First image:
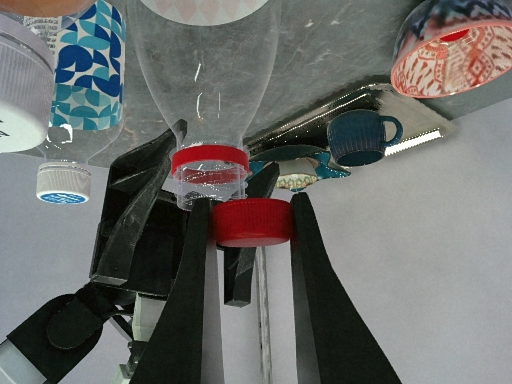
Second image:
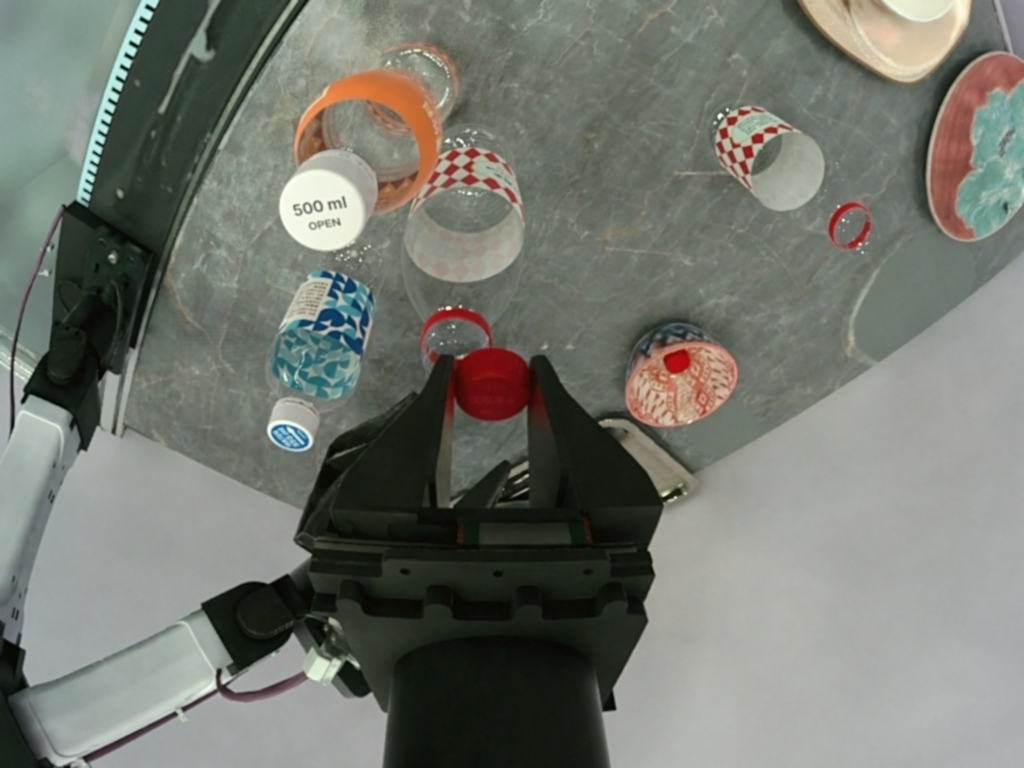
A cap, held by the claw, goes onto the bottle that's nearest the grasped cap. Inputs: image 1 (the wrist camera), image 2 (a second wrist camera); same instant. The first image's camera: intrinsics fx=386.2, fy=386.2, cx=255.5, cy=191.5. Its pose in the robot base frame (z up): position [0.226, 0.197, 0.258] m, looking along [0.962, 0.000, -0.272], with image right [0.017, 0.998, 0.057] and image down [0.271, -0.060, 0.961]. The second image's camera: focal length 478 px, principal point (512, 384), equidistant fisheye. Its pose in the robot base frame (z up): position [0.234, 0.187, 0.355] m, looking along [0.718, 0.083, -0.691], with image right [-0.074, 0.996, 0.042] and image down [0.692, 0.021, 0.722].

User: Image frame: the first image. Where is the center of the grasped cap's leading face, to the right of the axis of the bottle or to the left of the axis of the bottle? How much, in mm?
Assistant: Right, 14.6 mm
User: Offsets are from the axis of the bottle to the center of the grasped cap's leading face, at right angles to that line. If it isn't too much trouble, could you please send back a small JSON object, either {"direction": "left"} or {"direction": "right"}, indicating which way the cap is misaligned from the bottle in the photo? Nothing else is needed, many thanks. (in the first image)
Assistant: {"direction": "right"}
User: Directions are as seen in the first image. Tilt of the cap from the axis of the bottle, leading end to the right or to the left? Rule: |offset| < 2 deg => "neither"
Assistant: neither
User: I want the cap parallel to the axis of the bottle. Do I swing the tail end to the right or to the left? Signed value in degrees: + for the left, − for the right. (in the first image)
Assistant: -1
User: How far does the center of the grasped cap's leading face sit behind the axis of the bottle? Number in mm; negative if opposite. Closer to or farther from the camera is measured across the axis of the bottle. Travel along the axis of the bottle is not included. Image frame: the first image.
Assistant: 2.8
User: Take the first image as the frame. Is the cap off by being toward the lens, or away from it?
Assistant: Away from the lens, 2.8 mm.
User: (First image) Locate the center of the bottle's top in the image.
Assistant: (211, 204)
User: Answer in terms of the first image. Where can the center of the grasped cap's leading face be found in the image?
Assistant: (252, 207)
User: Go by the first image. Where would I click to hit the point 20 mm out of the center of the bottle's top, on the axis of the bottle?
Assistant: (213, 261)
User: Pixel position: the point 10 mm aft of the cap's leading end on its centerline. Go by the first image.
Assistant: (253, 235)
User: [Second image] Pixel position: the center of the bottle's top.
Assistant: (454, 365)
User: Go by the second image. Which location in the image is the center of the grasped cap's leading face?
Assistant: (492, 375)
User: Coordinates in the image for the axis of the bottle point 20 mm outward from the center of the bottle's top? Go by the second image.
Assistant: (452, 405)
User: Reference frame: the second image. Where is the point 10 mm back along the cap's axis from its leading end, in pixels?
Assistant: (492, 394)
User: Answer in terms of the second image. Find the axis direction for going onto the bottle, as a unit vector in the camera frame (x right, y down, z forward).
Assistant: [-0.04, -0.72, 0.69]
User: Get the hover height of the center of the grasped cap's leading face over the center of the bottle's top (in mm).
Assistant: 1.1 mm
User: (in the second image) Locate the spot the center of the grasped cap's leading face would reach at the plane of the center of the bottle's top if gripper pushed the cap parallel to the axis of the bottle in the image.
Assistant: (492, 373)
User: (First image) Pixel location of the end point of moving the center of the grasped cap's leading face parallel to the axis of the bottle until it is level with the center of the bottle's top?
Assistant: (252, 204)
